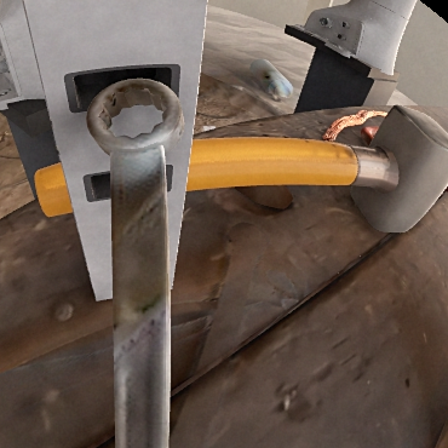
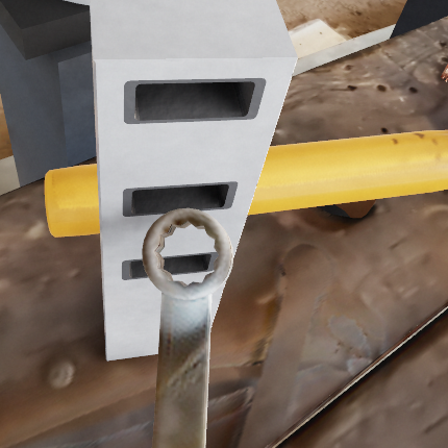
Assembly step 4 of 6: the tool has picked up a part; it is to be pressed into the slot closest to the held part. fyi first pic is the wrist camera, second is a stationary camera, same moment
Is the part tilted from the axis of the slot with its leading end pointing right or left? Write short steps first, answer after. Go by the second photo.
Leading end at (190, 209)
50 mm back along its center line: (174, 425)
If it were straight, that would be at (226, 421)
The difference has a component of 55.9 px left
At about 4.71 px/mm, that's 55.9 / 4.71 = 11.9 mm
Its tail end leans asin(11.9 / 50) = 14° that way, so its leading end points right
Final answer: right

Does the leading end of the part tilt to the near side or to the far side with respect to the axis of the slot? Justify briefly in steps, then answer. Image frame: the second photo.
If it were straight, the part would be seen about 58° from end-on
It's seen about 83° from end-on
Its tail end leans 83 - 58 = 25° to the far side, so its leading end points to the near side
Final answer: near side

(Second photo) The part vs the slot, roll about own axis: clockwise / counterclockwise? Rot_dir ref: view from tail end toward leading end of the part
counterclockwise
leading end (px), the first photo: (133, 86)
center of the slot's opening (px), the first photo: (123, 86)
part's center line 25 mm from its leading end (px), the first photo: (134, 168)
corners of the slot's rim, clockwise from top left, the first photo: (72, 75), (171, 67), (170, 100), (78, 109)
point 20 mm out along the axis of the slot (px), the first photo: (137, 119)
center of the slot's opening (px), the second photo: (180, 199)
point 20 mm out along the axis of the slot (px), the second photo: (191, 269)
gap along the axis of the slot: 4.5 mm
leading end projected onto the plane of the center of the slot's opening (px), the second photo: (187, 195)
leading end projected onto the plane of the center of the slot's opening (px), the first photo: (130, 80)

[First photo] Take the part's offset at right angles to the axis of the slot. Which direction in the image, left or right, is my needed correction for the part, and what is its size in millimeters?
Left, 2.3 mm
